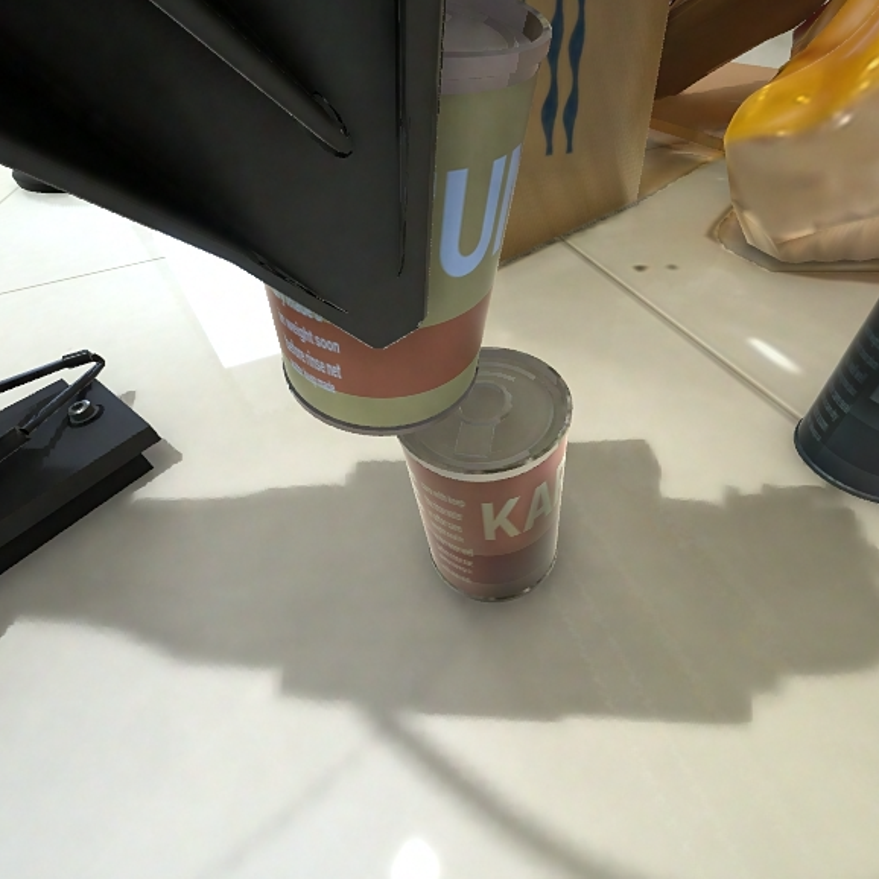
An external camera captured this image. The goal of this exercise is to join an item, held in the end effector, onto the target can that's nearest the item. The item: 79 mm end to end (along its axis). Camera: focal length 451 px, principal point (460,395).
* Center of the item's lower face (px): (384,358)
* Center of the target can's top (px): (480,400)
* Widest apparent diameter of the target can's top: 181 px
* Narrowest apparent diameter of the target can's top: 127 px
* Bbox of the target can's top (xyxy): [392, 346, 572, 473]
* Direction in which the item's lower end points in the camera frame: [-0.12, 0.63, 0.77]
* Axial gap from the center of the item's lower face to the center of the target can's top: 16.0 mm
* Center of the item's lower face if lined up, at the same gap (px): (477,358)
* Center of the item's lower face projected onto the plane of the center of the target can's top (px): (394,398)

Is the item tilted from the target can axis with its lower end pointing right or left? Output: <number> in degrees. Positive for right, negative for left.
-10.8

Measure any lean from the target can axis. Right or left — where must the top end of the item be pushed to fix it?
It must be pushed to the left.

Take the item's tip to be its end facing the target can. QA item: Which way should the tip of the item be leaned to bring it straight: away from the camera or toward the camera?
The tip should be leaned 9.3° toward the camera.

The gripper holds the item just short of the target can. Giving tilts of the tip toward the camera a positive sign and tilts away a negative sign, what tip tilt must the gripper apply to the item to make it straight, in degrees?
+9.3°

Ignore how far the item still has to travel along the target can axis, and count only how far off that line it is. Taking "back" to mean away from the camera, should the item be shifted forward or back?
forward

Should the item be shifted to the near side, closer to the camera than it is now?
Yes
